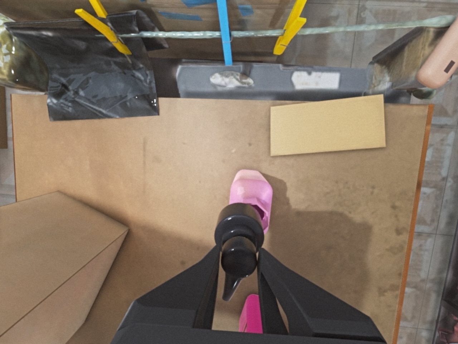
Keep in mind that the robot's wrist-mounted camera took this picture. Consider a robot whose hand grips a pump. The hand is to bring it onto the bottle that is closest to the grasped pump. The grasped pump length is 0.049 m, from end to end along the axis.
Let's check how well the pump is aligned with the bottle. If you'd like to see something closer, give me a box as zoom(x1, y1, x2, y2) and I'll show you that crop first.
zoom(180, 180, 280, 280)
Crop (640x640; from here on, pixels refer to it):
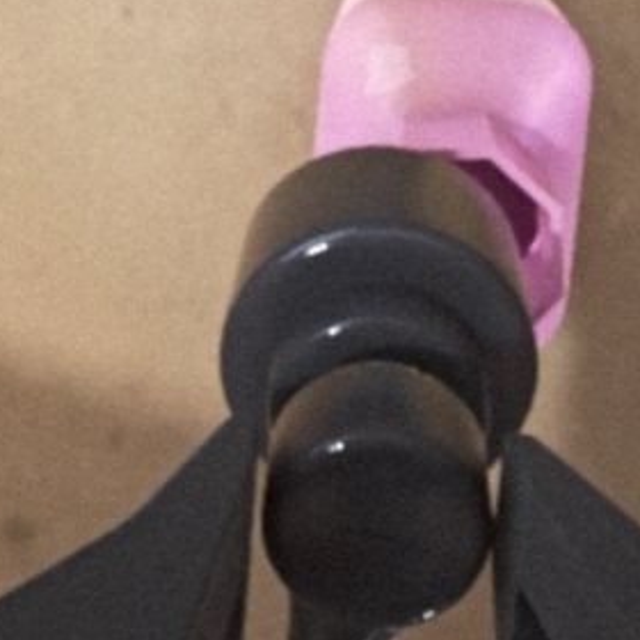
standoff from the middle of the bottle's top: 4.2 mm
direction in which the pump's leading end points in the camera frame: [0.05, -0.24, 0.97]
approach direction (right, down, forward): [0.07, -0.11, 0.99]
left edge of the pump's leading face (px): [237, 280]
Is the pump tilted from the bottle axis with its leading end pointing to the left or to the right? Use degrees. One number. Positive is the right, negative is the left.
-0.5
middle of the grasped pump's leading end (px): [378, 277]
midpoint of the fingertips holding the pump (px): [377, 481]
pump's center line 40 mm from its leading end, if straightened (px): [371, 425]
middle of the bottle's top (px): [453, 255]
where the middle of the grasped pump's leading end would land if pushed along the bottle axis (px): [379, 266]
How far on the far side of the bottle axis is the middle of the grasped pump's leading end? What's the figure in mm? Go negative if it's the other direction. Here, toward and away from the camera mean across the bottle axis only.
1.3
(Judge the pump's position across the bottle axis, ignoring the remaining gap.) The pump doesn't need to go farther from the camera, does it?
No, it doesn't.
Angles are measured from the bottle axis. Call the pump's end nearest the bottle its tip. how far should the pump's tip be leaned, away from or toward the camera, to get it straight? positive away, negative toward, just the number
+7.4°
